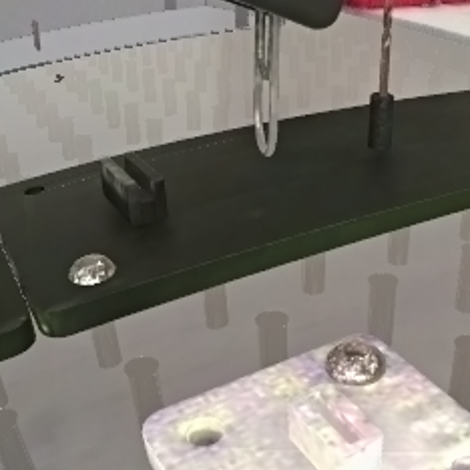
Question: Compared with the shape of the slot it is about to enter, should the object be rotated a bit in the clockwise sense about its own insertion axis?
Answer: No

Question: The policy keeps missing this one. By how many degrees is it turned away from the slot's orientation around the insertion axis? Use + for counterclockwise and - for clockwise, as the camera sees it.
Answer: -16.1°

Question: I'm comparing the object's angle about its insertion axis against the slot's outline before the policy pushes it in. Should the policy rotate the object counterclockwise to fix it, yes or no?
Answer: Yes.

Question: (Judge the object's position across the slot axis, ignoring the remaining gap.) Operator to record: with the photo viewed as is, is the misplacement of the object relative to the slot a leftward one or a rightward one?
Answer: Leftward

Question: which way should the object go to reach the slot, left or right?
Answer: right

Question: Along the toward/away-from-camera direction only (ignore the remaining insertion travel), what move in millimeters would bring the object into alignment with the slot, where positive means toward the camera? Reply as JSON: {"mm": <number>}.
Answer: {"mm": 3}
